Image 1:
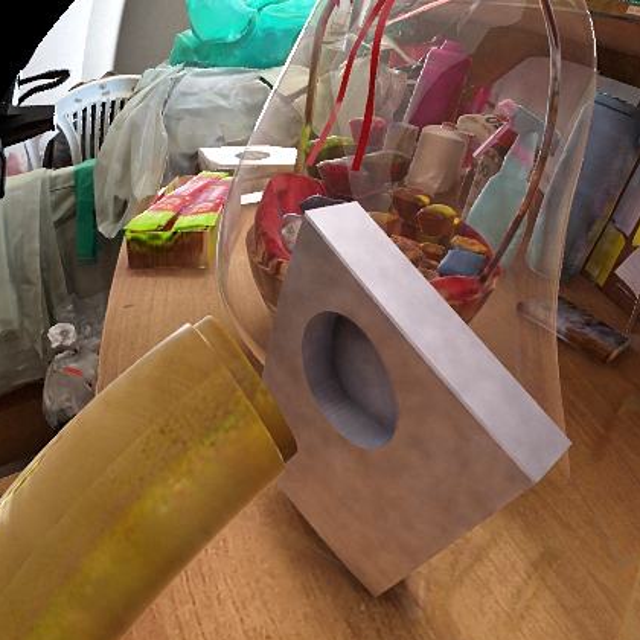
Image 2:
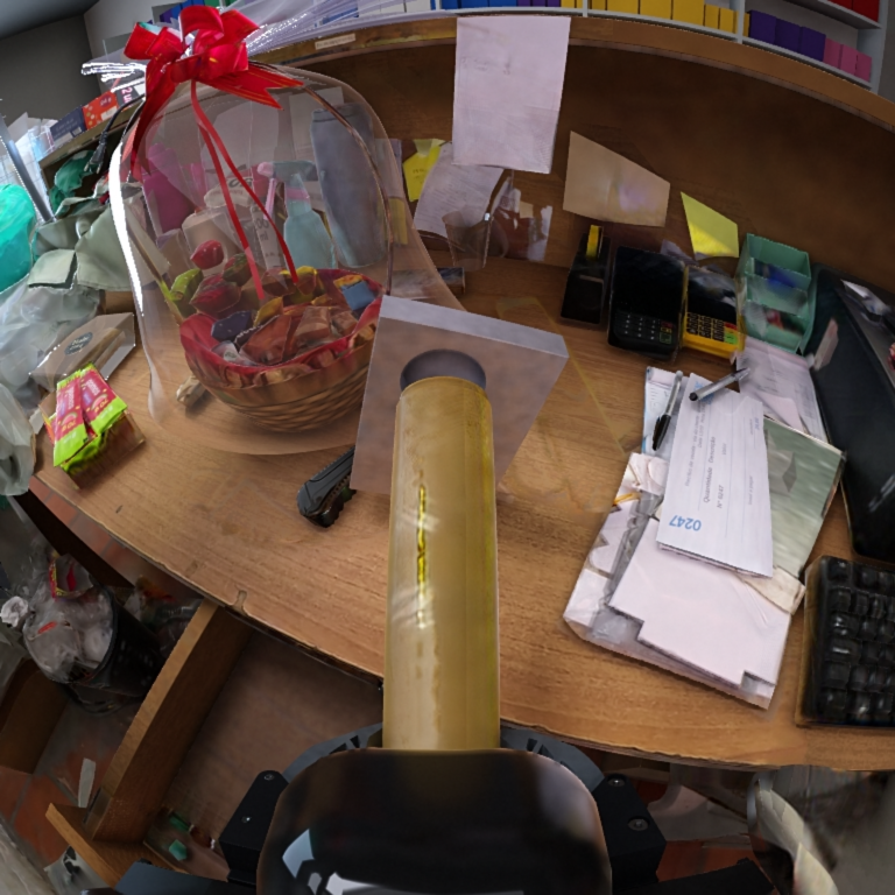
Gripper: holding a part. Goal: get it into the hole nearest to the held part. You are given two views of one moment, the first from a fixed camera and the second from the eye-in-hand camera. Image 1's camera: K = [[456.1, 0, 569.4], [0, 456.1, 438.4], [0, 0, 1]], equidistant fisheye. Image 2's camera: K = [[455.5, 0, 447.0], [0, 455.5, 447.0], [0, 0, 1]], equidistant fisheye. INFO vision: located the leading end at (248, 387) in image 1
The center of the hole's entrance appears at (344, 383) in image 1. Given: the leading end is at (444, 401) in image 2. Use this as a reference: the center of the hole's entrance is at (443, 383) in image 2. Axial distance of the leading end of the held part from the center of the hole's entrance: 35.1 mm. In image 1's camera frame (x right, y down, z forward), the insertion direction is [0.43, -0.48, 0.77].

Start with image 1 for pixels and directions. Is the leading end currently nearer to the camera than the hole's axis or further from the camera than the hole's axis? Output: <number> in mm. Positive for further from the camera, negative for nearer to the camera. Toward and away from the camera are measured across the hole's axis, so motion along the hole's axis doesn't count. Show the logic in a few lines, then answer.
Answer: Image 1: leading end at (248, 387), hole at (344, 383)
Image 2: leading end at (444, 401), hole at (443, 383)
Let g be the gap along the axis, d the offset away from image 1's camera, and s the offset downward in image 1
s ≈ -11.7 mm
In image 1 it looks 21.9 mm out along the axis: 0.85 g + 0.52 d + 0.02 s = 21.9
In image 2 it looks 0.5 mm across the axis (right is positive): -0.63 d + 0.77 s = 0.5
Solving: g = 35.3 mm, d = -15.1 mm
Answer: -15.1
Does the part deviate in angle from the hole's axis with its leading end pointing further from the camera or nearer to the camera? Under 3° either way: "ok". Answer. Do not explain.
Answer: nearer
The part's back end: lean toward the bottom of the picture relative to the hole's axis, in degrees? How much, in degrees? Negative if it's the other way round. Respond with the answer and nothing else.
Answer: 9
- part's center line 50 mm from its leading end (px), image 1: (99, 524)
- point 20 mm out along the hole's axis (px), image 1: (294, 412)
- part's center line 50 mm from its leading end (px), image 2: (443, 506)
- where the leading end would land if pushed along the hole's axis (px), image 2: (443, 355)
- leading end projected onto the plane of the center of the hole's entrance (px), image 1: (353, 335)
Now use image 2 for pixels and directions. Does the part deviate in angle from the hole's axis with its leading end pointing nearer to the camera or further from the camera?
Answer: nearer
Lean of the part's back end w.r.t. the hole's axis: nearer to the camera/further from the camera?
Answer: further
